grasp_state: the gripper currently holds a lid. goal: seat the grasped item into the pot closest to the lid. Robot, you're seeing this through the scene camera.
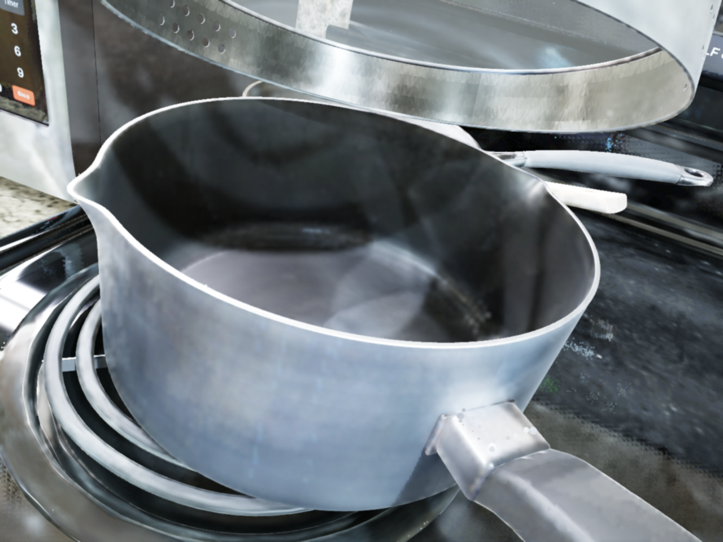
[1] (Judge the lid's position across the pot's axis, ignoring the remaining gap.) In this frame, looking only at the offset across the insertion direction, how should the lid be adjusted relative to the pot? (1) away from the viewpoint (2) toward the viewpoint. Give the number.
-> 1

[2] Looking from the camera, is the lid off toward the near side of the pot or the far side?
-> Near side

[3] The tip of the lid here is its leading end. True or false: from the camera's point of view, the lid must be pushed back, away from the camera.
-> True

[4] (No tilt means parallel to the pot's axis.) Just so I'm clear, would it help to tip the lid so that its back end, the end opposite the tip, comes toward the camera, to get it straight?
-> Yes
